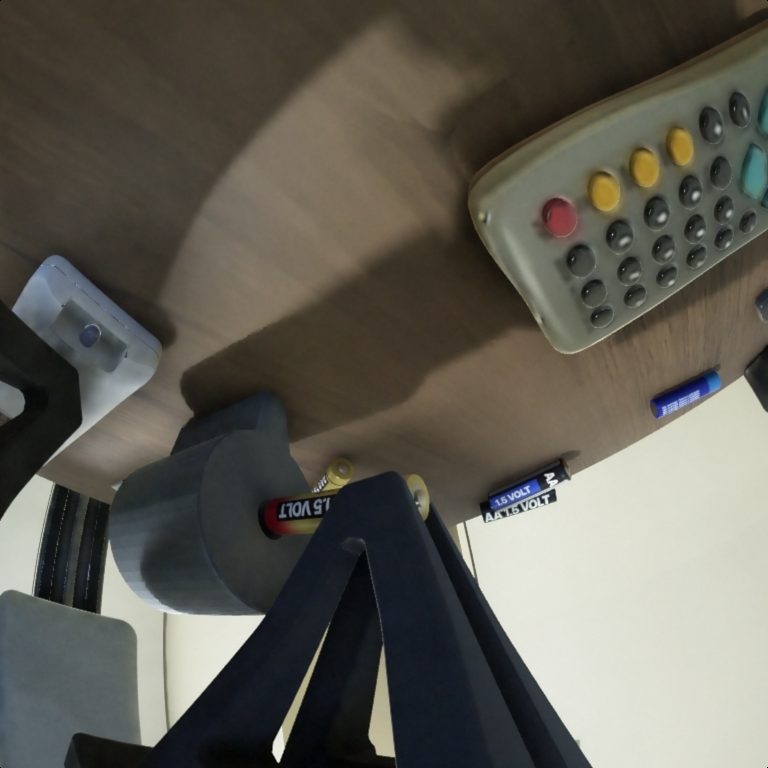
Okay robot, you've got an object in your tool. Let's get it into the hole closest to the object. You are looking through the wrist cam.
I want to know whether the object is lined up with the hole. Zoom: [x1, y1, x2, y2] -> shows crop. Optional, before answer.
[220, 460, 350, 590]
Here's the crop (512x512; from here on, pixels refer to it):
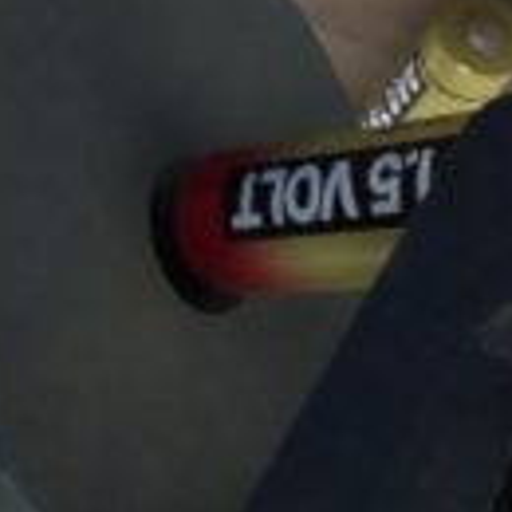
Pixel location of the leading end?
(229, 222)
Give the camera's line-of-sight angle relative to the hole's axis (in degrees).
53°
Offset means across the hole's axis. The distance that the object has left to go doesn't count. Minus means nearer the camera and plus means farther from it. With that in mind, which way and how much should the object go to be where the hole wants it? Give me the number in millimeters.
-1.9 mm
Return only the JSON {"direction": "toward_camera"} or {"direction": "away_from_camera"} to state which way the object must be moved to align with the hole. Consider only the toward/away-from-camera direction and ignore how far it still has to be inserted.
{"direction": "toward_camera"}
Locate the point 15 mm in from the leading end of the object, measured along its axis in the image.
(384, 206)
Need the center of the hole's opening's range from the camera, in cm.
10.4 cm
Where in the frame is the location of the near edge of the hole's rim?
(152, 245)
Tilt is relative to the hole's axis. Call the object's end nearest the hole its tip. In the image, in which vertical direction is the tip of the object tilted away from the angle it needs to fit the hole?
Up
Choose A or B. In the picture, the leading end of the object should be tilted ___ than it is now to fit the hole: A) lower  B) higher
A
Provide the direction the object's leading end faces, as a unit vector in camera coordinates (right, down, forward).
[-0.83, 0.29, 0.48]
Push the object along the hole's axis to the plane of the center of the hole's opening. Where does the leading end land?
(218, 224)
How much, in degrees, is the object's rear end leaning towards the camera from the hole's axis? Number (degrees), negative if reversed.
13
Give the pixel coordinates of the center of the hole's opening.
(203, 233)
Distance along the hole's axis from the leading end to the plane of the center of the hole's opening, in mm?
1.0 mm
